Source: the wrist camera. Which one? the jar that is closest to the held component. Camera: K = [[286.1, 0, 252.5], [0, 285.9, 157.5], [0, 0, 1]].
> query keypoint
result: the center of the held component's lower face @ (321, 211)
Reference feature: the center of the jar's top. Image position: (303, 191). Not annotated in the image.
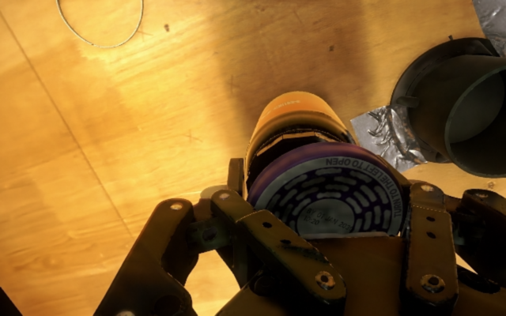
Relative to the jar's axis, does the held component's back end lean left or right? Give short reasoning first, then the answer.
Leading end at (321, 211)
10 mm back along its center line: (327, 226)
If it were straight, that would be at (323, 224)
The difference has a component of 3.2 px right
At about 2.52 px/mm, that's 3.2 / 2.52 = 1.3 mm
Its back end leans asin(1.3 / 10) = 7° that way, so its leading end points left
Answer: Right
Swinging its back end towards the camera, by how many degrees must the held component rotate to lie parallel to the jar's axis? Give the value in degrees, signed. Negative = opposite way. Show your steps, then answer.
Leading end at (321, 211)
10 mm back along its center line: (327, 226)
If it were straight, that would be at (323, 224)
The difference has a component of 2.4 px away from the camera
At about 2.11 px/mm, that's 2.4 / 2.11 = 1.1 mm
Its back end leans asin(1.1 / 10) = 6° that way, so its leading end points towards the camera
Answer: +6
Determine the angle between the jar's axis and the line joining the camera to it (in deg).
27°
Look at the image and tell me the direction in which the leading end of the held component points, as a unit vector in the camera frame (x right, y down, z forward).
[-0.03, -0.43, 0.90]
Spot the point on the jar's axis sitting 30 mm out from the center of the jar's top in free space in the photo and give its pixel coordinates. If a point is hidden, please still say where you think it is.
(307, 223)
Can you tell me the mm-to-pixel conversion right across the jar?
2.0
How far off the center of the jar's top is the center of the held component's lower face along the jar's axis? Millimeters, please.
22.6 mm
